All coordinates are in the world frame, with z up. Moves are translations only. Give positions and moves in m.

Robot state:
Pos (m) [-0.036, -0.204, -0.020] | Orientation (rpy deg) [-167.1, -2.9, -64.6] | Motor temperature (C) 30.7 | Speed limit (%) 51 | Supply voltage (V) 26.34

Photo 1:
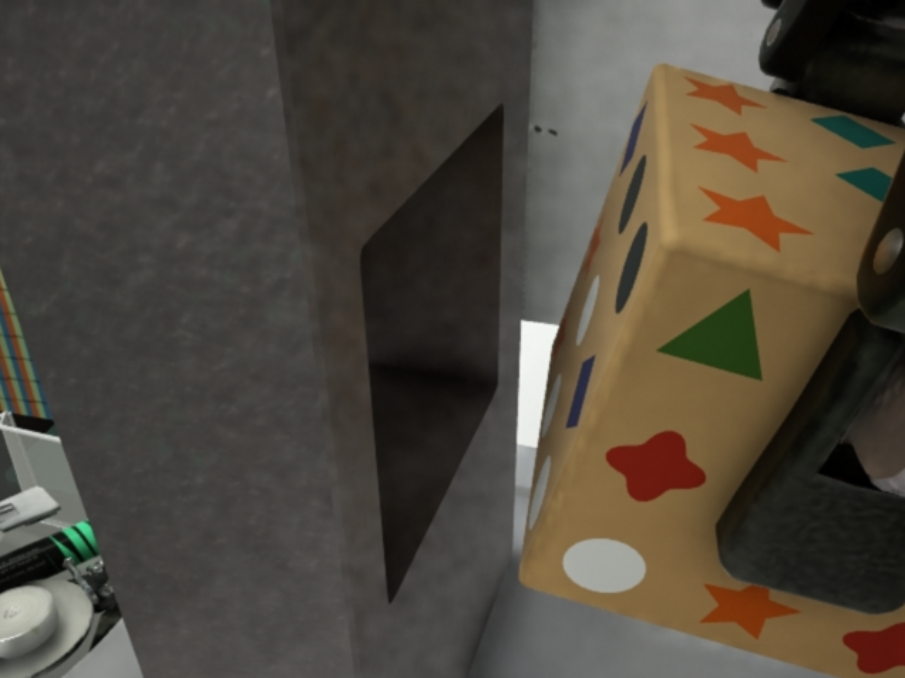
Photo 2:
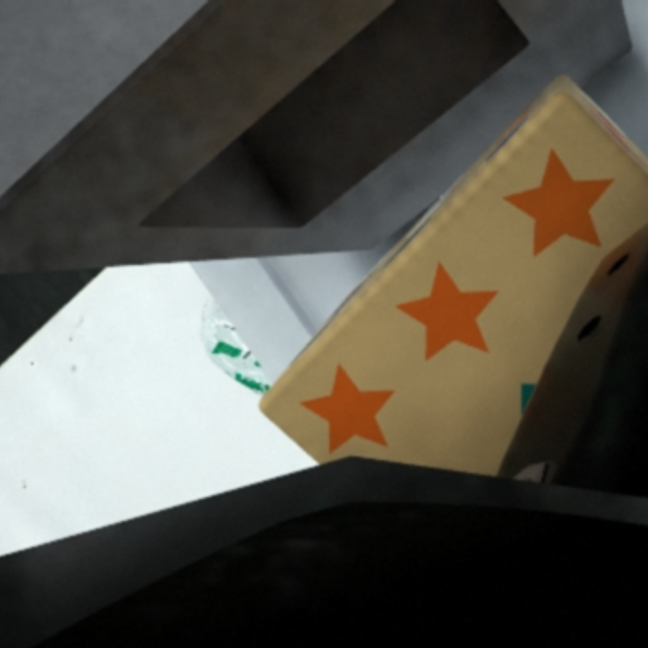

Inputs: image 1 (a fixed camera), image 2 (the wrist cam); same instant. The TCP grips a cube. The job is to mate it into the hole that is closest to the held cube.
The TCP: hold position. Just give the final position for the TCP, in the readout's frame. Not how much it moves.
[-0.036, -0.204, -0.020]
